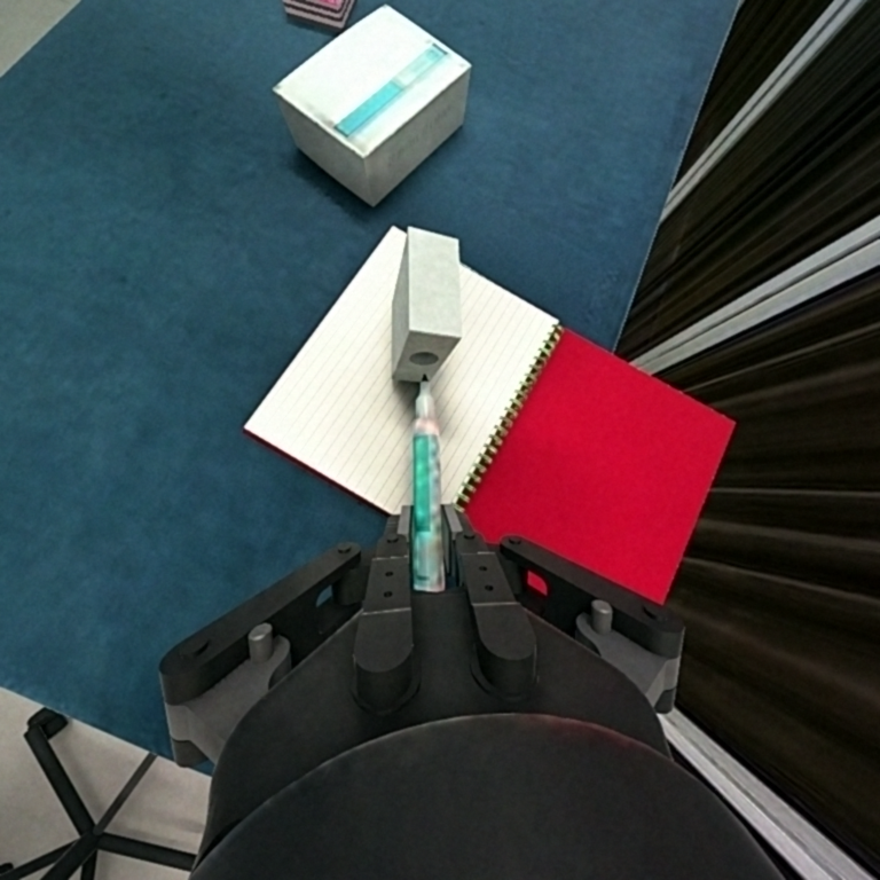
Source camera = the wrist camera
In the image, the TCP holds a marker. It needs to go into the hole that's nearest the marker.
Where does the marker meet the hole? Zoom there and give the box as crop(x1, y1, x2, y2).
crop(370, 320, 500, 450)
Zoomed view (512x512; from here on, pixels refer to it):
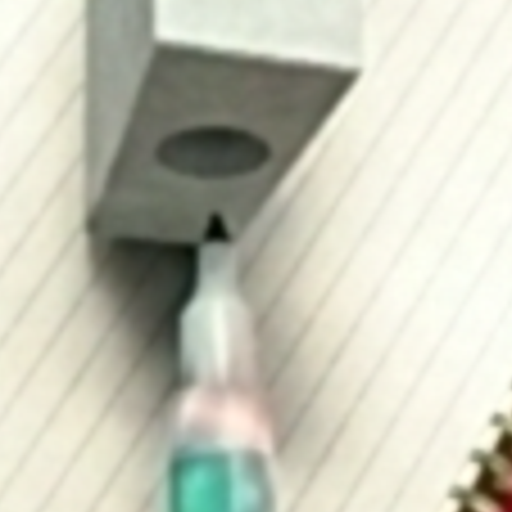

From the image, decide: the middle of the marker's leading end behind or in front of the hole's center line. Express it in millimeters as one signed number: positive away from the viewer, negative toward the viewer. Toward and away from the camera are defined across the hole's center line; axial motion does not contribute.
8

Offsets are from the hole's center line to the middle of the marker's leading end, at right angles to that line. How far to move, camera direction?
8 mm toward the camera.

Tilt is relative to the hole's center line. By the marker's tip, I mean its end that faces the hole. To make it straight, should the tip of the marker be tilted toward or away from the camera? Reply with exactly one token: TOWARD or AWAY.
TOWARD

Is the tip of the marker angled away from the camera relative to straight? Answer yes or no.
yes
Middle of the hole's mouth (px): (213, 154)
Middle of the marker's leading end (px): (216, 214)
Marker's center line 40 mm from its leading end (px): (221, 447)
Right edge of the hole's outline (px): (270, 153)
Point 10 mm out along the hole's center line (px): (214, 212)
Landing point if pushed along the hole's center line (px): (215, 176)
